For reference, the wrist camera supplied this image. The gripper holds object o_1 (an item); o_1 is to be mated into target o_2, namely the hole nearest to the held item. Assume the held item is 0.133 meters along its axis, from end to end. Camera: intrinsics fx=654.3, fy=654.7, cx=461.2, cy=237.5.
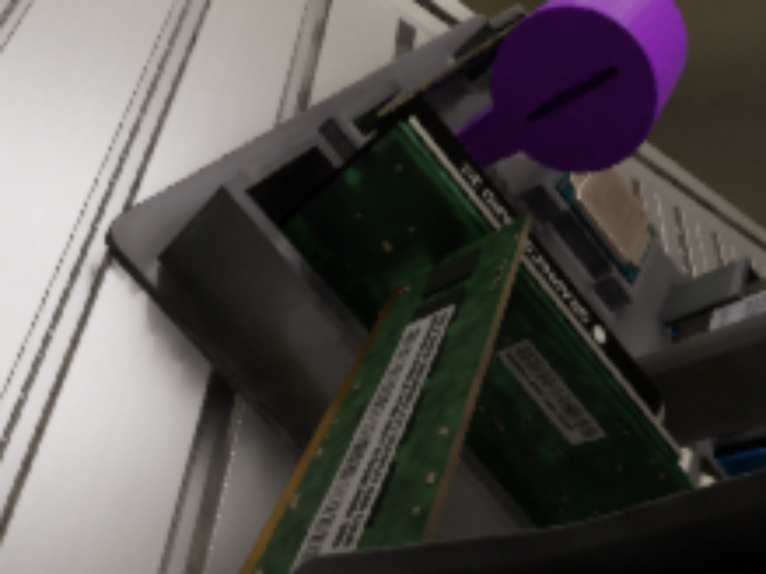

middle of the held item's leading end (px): (460, 252)
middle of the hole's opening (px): (569, 95)
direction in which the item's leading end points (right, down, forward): [0.25, -0.55, 0.79]
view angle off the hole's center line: 25.7°
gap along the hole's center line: 90 mm
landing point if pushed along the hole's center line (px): (595, 90)
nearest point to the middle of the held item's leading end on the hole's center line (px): (424, 255)
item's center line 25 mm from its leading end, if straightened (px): (390, 337)

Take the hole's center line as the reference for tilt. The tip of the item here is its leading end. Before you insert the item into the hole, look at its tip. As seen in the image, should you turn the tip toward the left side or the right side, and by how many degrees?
The right side, 10.6 degrees

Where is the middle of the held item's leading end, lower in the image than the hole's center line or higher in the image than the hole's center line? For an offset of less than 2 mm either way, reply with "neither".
higher

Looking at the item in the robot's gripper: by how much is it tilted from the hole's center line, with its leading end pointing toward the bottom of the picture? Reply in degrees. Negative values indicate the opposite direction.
-1.3
